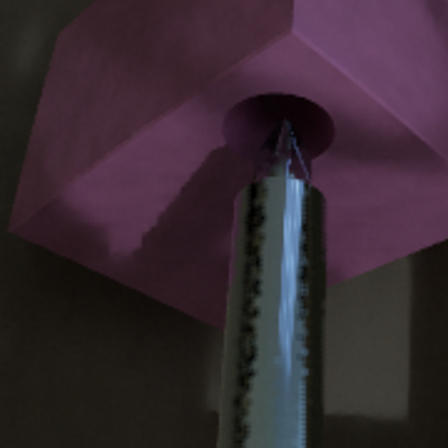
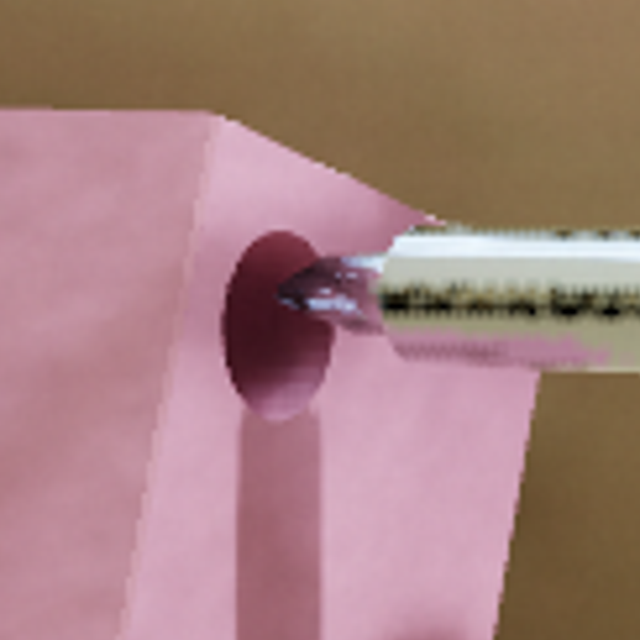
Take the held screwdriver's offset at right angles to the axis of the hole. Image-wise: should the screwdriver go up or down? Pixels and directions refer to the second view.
Down
